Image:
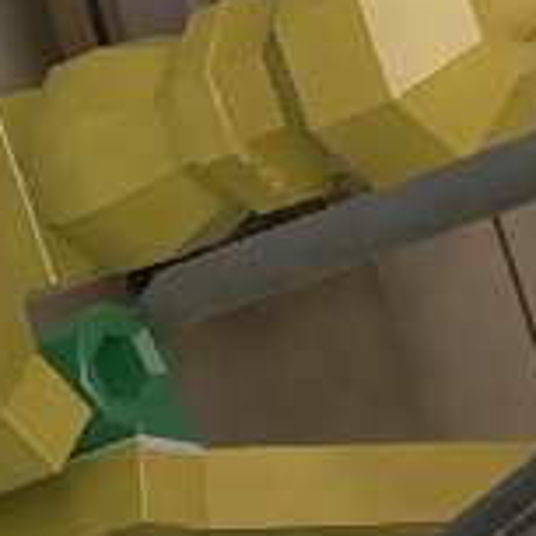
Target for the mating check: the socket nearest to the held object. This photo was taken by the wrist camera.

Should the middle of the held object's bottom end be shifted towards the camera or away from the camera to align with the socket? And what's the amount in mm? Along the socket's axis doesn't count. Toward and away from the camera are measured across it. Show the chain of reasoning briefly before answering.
Leading end at x=145, y=308, socket at x=128, y=365
Gap along the axis ≈ 1.9 mm
Pushed straight in, it lands at x=126, y=315
Its miss has a component of 15.2 px away from the camera
Scale that way ≈ 9.99 px/mm
Offset = 15.2 / 9.99 = 1.5 mm
Answer: 1.5 mm towards
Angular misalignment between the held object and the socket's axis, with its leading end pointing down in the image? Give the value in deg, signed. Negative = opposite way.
0
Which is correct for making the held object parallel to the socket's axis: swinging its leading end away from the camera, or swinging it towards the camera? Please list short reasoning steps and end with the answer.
If it were straight, the held object would be seen about 48° from end-on
It's seen about 32° from end-on
Its tail end leans 48 - 32 = 16° towards the camera, so its leading end points away from the camera
Answer: towards
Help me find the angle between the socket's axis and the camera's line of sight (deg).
47
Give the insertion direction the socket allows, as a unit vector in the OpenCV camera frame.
[-0.79, 0.30, 0.54]
